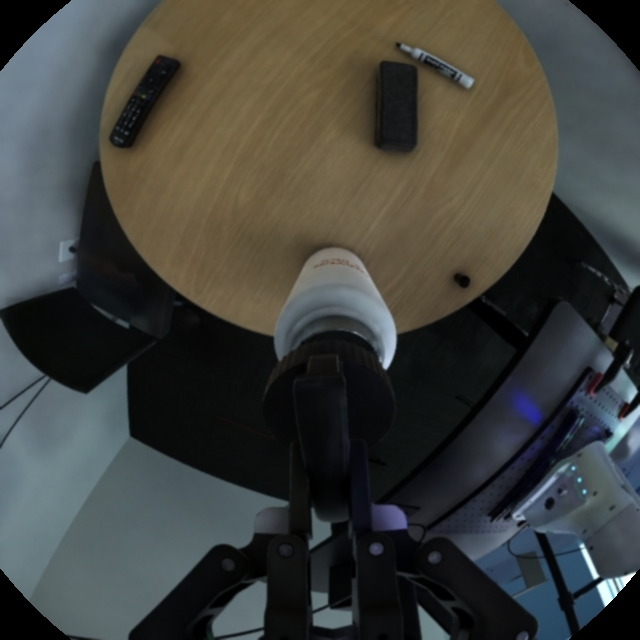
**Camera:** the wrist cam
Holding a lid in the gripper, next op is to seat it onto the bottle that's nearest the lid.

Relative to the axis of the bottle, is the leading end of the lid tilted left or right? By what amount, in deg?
1° left

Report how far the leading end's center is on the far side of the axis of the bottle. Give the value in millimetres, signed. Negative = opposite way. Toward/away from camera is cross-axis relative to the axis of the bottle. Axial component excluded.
4

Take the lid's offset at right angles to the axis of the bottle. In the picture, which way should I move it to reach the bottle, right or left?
right

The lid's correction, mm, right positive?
4 mm

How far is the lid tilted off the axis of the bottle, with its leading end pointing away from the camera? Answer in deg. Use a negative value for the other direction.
1

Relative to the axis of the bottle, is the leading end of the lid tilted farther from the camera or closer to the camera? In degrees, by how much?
1° farther

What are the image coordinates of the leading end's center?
[329, 393]

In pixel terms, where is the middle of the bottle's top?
[335, 370]

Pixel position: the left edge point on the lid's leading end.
[269, 393]

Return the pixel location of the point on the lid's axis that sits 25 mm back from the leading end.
[329, 423]

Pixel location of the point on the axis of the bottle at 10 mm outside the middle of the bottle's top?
[336, 379]

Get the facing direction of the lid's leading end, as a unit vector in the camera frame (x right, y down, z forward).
[0.03, -0.36, 0.93]

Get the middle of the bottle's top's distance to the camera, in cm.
17.3 cm

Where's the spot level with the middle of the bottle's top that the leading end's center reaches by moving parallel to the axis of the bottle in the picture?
[329, 374]

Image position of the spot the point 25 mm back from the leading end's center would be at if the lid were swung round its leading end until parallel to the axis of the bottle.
[328, 424]
